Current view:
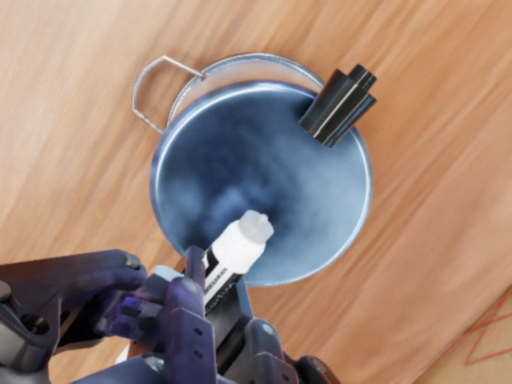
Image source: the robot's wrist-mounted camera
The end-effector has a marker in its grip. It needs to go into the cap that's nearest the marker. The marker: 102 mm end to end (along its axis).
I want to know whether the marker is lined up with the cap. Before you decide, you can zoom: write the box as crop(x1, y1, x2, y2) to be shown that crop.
crop(200, 60, 430, 290)
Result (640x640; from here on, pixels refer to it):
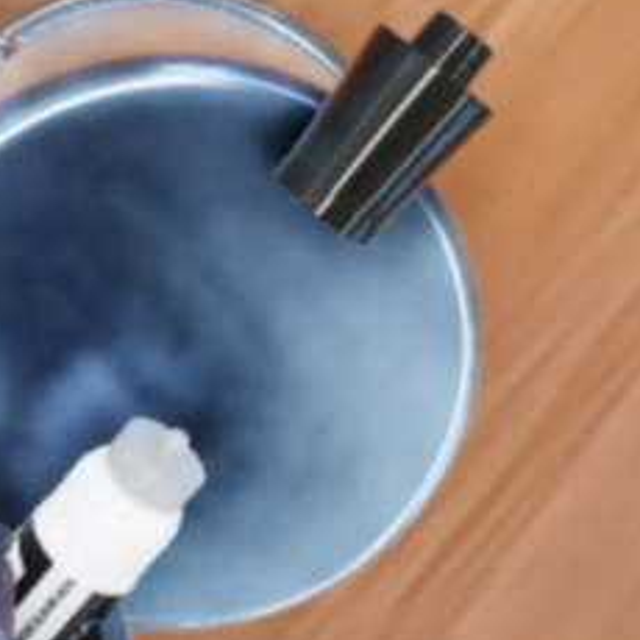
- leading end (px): [183, 432]
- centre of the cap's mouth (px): [320, 210]
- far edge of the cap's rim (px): [325, 205]
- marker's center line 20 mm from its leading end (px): [97, 532]
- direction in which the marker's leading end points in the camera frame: [0.59, -0.71, -0.38]
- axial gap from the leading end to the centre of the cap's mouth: 33.6 mm
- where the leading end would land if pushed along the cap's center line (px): [344, 237]
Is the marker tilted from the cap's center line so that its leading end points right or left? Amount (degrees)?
1° right
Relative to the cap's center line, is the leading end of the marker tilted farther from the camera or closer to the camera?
closer
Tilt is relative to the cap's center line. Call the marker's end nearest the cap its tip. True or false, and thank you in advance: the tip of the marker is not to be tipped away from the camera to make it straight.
False
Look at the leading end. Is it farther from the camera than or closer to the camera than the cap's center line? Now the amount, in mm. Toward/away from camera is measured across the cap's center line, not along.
Hard to tell from this view: somewhere between 11.0 mm closer and 1.0 mm farther. A closer look or another angle would help.
